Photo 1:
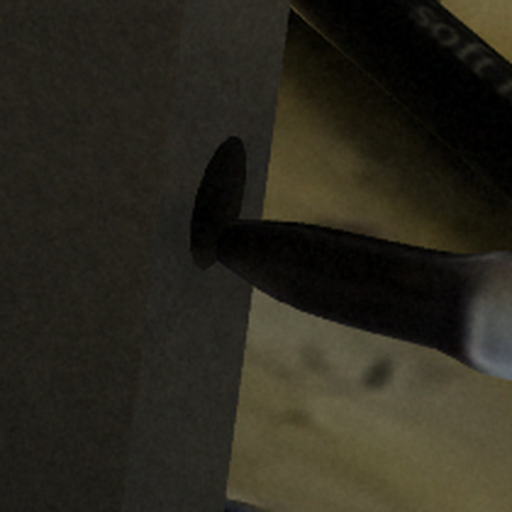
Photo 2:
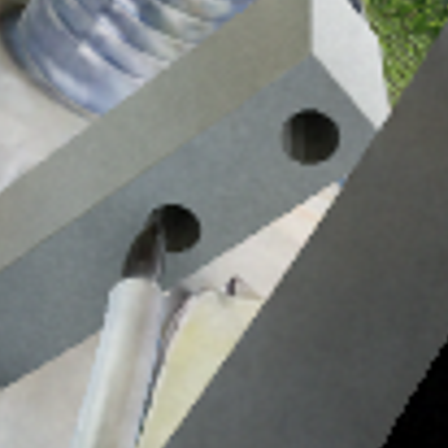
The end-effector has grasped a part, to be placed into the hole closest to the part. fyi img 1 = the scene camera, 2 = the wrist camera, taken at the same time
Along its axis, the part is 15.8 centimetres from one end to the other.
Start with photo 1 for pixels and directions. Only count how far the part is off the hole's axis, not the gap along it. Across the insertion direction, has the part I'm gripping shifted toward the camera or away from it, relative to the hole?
It has shifted toward the camera.
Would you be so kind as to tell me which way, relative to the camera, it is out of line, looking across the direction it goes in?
Toward the camera
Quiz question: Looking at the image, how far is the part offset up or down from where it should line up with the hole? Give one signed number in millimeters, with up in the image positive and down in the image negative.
-2.7 mm
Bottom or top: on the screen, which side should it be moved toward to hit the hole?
top
